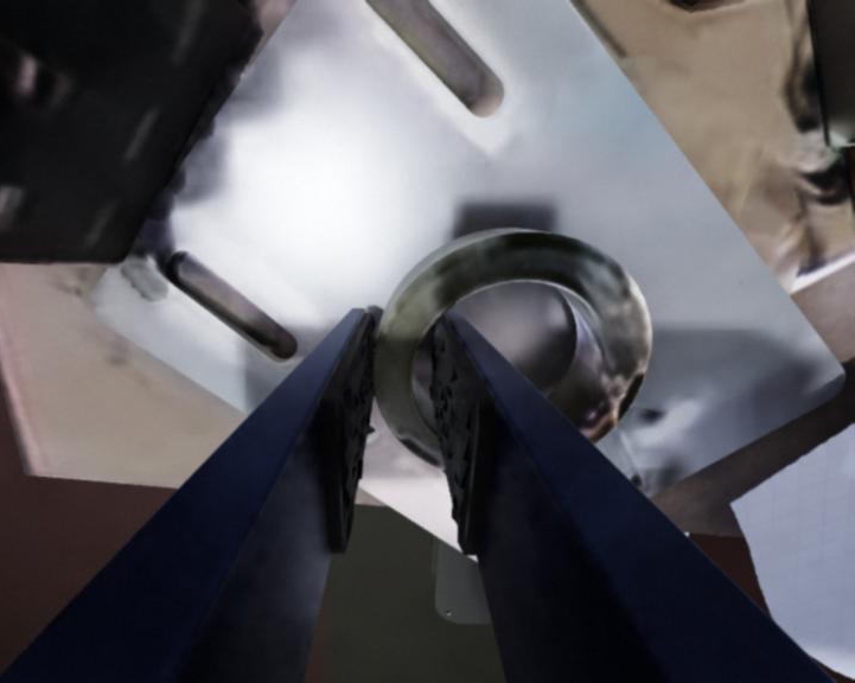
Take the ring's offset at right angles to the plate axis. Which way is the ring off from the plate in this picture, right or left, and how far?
Right, 3.7 mm
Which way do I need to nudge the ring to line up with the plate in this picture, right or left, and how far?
Left, 3.7 mm
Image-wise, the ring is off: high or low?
Low
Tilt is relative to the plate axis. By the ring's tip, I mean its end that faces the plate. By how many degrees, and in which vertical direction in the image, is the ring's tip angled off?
6° up
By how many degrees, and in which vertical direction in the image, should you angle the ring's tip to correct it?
6° down
